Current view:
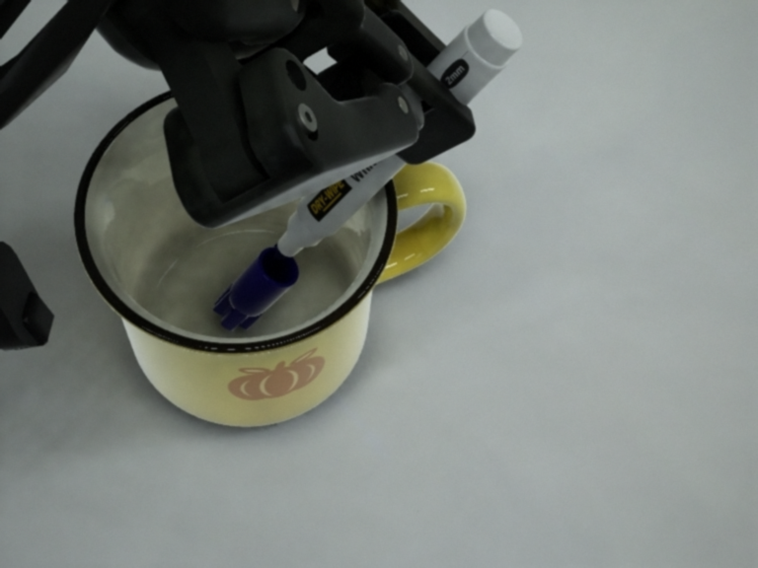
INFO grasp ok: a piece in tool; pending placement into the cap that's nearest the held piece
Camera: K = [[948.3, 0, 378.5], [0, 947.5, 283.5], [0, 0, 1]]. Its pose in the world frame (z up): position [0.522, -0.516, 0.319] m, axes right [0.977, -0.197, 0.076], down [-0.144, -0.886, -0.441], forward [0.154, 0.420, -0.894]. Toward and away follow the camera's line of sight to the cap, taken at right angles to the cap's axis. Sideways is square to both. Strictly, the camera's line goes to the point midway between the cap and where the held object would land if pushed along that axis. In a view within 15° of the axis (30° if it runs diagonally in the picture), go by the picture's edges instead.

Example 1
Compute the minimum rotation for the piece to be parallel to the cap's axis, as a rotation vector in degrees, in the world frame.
[0, 0, 0]

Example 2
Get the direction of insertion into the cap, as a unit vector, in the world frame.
[-0.49, 0.00, -0.87]

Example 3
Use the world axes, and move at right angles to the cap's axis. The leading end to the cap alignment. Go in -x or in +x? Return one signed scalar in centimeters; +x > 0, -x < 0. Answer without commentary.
0.2
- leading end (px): (276, 258)
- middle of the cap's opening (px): (279, 266)
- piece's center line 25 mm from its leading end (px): (312, 221)
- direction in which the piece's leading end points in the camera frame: [-0.54, 0.45, 0.71]
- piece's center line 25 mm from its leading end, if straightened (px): (312, 221)
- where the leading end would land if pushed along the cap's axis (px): (272, 262)
